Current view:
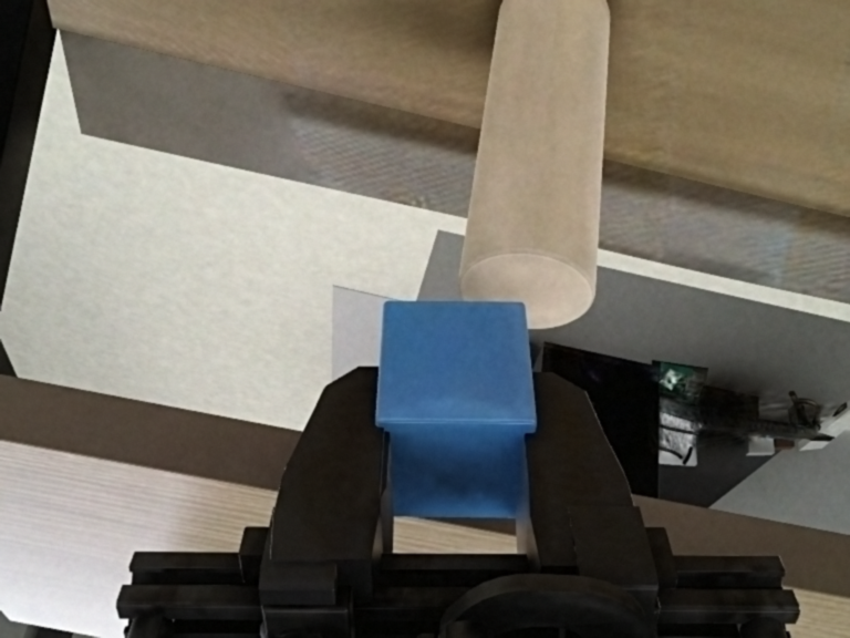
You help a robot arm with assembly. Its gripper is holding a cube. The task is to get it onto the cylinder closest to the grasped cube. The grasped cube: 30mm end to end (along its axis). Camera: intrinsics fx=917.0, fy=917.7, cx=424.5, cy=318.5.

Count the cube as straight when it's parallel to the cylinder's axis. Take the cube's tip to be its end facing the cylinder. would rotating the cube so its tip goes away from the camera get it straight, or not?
no
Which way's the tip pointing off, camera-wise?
Away from the camera.
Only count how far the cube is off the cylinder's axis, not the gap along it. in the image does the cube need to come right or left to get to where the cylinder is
right
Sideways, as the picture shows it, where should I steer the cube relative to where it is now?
Further right
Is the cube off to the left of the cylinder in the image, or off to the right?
It's off to the left.
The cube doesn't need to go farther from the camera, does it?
Yes, it does.
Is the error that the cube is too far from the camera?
No
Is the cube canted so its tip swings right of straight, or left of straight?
Left
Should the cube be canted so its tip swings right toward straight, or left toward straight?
Right
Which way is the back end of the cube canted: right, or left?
It's canted right.
